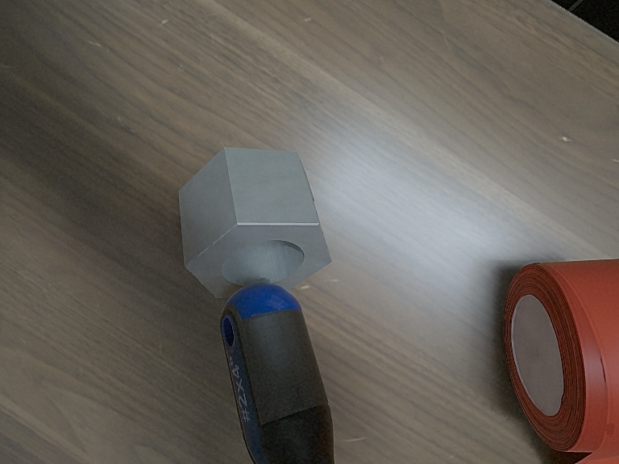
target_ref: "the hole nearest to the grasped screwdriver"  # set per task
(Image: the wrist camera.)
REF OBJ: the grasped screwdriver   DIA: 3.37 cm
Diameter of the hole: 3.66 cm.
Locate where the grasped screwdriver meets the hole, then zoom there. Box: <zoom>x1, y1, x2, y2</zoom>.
<zoom>140, 170, 430, 460</zoom>
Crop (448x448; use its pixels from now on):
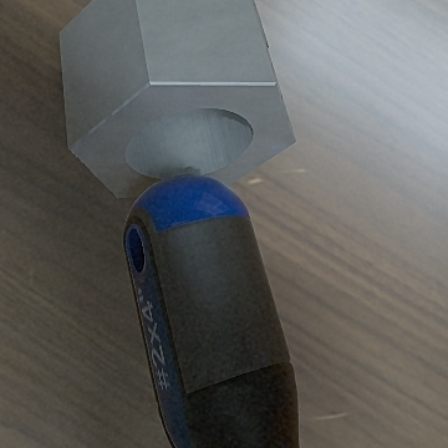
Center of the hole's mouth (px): (190, 146)
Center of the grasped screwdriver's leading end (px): (174, 181)
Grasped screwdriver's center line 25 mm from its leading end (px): (197, 271)
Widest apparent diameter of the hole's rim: 131 px
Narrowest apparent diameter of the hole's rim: 66 px
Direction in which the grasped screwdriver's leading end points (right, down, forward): [-0.28, -0.88, 0.39]
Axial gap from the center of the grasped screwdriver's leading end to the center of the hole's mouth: 11 mm
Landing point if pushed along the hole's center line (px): (168, 147)
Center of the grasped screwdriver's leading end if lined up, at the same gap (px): (196, 179)
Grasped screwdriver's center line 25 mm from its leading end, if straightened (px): (190, 268)
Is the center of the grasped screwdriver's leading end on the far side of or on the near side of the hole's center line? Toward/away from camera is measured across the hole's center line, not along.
Near side
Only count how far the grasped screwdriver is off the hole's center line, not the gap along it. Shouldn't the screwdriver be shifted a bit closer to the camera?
No
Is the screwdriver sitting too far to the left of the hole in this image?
Yes
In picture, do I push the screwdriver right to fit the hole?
Yes
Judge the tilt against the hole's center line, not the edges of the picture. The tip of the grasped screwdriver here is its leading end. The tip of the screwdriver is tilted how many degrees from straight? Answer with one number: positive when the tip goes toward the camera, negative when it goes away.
+10.0°
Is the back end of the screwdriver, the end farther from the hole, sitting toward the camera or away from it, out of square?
Away from it
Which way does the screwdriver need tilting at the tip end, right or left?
Right
